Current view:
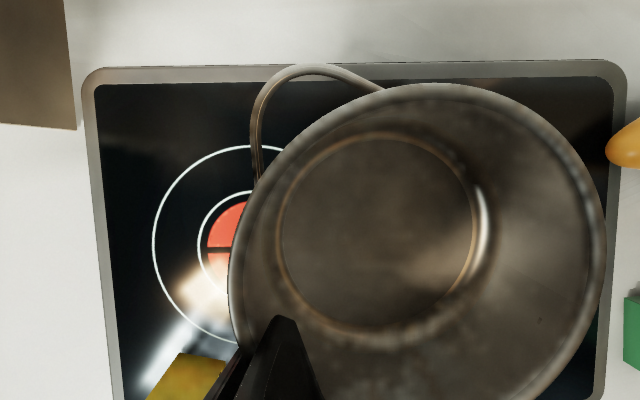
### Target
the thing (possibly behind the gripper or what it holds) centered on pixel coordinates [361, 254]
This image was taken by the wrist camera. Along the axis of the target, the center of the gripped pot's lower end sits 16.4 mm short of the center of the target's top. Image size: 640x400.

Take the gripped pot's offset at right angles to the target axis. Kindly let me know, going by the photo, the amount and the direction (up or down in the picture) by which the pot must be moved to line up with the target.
Down, 13.0 mm
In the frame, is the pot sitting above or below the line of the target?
Above
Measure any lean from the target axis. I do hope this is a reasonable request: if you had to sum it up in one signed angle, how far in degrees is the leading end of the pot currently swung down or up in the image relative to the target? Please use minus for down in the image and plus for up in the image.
+4°
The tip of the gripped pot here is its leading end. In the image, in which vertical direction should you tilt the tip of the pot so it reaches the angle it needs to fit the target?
Down
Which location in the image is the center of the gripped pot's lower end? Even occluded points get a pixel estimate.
(379, 237)
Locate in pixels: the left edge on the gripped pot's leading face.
(271, 240)
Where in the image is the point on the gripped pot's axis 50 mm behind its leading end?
(422, 283)
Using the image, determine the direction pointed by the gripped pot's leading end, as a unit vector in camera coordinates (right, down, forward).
[-0.09, -0.18, 0.98]
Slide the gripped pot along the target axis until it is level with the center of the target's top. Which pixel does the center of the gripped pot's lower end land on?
(373, 230)
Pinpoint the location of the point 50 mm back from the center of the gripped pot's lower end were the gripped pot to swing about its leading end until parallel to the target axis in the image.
(413, 272)
